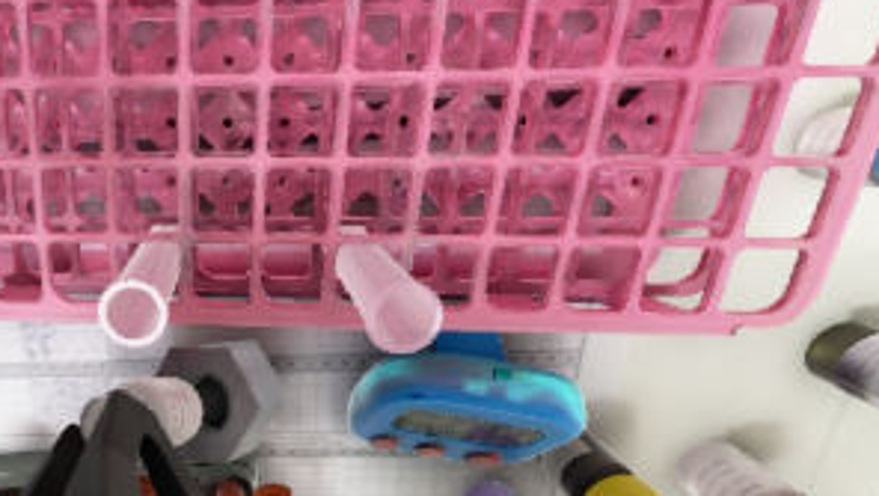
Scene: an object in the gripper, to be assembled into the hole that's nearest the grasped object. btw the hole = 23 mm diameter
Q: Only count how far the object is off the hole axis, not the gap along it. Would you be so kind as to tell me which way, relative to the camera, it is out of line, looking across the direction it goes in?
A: Away from the camera
